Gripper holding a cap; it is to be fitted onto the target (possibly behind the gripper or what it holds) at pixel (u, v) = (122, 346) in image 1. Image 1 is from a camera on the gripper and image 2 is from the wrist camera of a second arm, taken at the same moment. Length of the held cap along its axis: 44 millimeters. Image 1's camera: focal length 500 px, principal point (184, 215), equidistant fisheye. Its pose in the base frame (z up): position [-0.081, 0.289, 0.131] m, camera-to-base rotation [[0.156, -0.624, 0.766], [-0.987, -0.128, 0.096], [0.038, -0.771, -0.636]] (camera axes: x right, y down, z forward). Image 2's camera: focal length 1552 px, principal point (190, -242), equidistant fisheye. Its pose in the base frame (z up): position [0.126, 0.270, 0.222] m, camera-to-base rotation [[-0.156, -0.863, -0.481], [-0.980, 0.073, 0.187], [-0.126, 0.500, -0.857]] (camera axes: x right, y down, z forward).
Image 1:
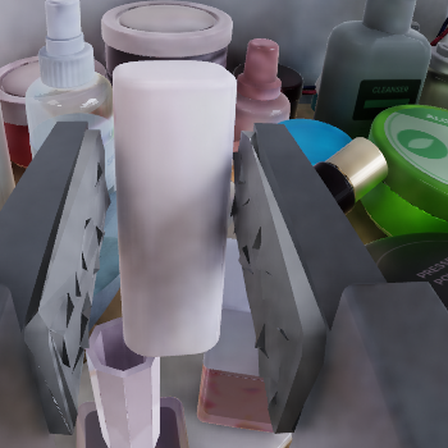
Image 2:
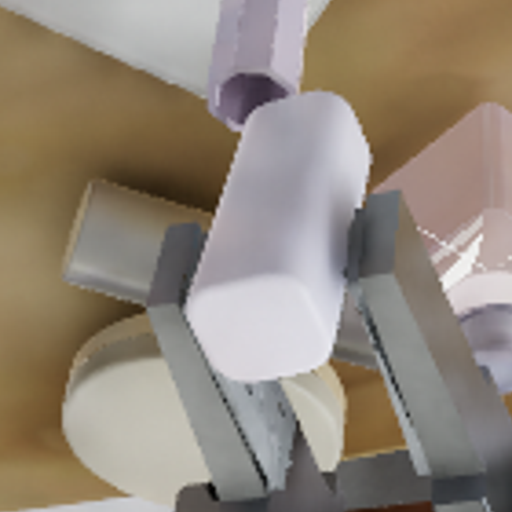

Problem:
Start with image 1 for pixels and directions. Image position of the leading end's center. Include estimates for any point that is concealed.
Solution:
(169, 325)

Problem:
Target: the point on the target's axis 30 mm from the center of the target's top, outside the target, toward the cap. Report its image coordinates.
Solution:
(112, 226)

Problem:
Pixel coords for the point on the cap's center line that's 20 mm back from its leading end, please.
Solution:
(170, 223)

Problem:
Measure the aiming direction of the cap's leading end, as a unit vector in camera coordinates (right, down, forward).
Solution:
[-0.02, 0.89, 0.45]

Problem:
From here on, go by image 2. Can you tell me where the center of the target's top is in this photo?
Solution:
(252, 100)

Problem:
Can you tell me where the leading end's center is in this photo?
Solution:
(308, 142)

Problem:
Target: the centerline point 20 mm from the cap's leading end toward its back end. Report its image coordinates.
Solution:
(287, 221)

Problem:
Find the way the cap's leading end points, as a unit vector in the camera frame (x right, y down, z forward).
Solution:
[0.20, -0.31, 0.93]

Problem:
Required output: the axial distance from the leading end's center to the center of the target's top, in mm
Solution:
9.1

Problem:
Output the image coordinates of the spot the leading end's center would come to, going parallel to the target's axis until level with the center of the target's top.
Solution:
(312, 99)

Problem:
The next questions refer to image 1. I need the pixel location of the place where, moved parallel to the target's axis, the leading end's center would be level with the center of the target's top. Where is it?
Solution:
(168, 354)

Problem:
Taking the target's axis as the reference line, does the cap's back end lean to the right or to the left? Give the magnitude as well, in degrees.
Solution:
0°

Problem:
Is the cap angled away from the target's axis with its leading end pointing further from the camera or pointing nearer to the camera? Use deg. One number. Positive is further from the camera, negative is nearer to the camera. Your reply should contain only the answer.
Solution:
-12

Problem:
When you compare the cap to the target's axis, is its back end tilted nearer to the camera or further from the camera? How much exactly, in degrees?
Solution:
12° further

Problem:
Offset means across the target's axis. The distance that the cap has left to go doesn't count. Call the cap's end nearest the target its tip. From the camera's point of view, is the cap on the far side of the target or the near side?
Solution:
The near side
